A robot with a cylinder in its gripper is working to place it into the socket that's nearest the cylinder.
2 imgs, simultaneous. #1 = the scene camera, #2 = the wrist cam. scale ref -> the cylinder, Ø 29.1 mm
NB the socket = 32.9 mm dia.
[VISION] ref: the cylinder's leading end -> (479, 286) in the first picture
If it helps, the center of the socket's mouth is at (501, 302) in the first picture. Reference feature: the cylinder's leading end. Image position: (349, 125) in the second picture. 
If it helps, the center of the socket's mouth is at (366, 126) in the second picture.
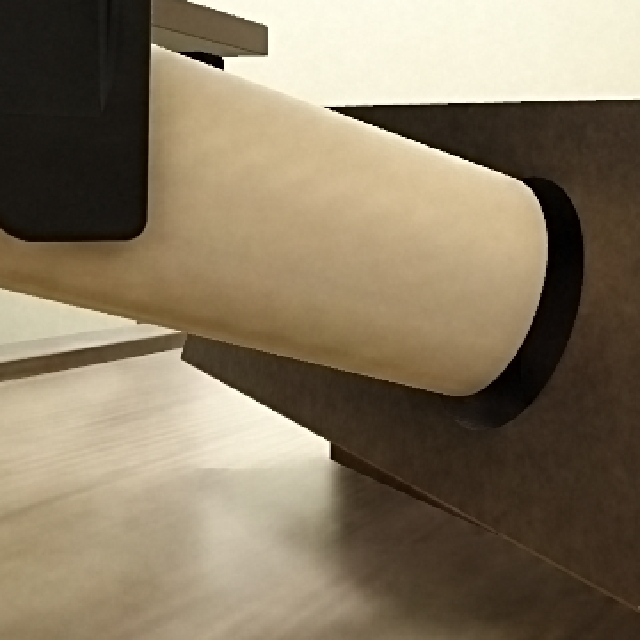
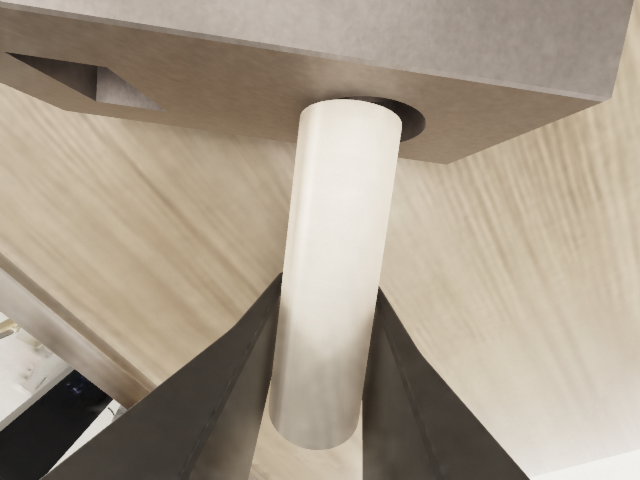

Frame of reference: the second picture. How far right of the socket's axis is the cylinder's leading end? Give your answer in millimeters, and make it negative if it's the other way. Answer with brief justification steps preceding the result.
Leading end at (349, 125), socket at (366, 126)
Gap along the axis ≈ 0.9 mm
Pushed straight in, it lands at (350, 121)
Its miss has a component of 16.2 px left
Scale that way ≈ 3.42 px/mm
Offset = 16.2 / 3.42 = 4.7 mm
Answer: -4.7
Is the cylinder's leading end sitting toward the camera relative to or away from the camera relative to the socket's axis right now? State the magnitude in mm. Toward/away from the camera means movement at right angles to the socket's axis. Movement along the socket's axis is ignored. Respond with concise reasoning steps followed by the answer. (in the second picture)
The second picture: leading end at (349, 125), socket at (366, 126)
The first picture: leading end at (479, 286), socket at (501, 302)
Let g be the gap along the axis, d the offset away from the second picture's camera, and s the offset to the right in the second picture
s ≈ -4.7 mm
In the second picture it looks 0.1 mm out along the axis: 0.93 g + 0.37 d + 0.01 s = 0.1
In the first picture it looks -1.1 mm across the axis (down is positive): 0.99 d - 0.16 s = -1.1
Solving: g = 0.9 mm, d = -1.9 mm
Answer: toward, 1.9 mm
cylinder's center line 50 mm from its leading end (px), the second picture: (328, 291)
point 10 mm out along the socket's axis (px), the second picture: (361, 160)
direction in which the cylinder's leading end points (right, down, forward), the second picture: [0.12, -0.99, -0.09]
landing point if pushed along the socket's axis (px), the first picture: (484, 288)
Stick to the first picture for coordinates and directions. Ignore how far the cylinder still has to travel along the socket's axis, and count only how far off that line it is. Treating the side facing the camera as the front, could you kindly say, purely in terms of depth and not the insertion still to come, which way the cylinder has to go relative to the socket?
Toward the front
